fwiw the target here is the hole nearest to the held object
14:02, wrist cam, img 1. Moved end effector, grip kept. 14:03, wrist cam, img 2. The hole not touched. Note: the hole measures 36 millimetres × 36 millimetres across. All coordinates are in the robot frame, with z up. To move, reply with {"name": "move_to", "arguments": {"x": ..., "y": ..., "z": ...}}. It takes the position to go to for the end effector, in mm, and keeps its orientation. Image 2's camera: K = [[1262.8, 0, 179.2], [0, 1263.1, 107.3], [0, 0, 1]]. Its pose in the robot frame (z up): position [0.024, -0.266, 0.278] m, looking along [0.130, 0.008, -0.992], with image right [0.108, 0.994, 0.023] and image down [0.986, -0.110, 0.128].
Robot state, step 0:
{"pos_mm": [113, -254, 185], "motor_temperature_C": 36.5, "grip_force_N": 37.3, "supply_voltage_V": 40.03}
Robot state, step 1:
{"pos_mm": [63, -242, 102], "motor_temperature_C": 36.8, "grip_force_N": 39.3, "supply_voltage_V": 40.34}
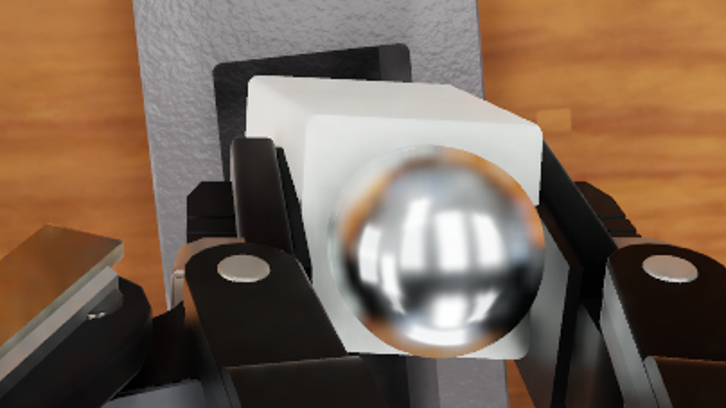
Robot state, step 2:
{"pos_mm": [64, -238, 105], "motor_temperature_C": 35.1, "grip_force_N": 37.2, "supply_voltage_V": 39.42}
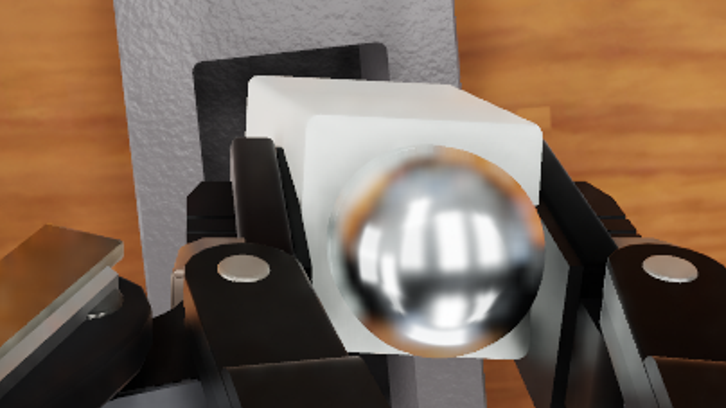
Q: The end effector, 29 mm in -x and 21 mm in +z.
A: {"name": "move_to", "arguments": {"x": 35, "y": -238, "z": 126}}

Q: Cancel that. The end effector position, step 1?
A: [63, -242, 102]
